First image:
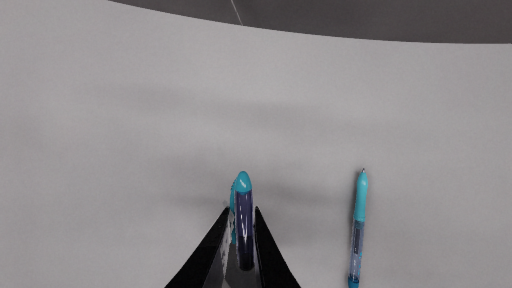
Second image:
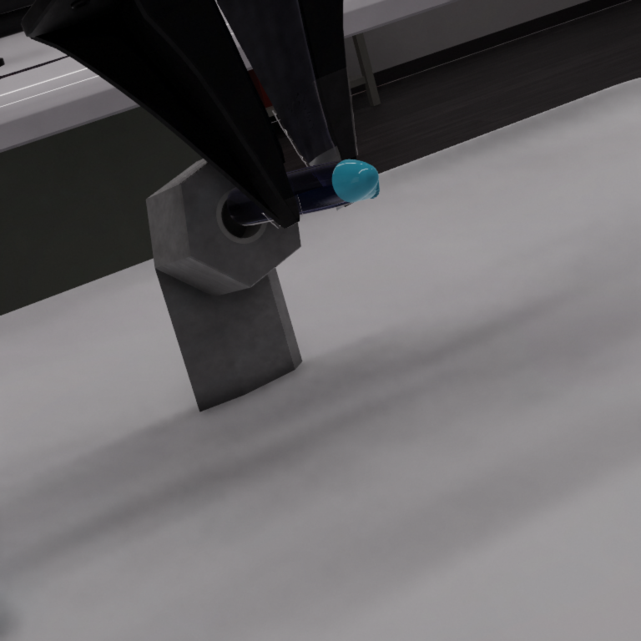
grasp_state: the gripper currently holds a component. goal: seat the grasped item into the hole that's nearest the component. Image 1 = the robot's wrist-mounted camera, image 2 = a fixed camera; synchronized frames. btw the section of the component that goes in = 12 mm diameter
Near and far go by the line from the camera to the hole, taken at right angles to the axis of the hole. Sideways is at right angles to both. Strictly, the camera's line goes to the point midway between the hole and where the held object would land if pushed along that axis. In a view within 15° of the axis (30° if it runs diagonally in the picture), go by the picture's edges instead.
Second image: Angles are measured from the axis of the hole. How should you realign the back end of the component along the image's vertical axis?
Tilt it up
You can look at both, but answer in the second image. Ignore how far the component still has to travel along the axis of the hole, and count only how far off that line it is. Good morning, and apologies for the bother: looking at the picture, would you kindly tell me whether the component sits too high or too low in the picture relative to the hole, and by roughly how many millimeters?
Too high, by 2.6 mm
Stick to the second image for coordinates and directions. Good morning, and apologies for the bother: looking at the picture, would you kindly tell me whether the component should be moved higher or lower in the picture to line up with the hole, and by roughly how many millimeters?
Lower, by 2.6 mm
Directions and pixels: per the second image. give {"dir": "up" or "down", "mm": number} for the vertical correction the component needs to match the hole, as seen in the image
{"dir": "down", "mm": 2.6}
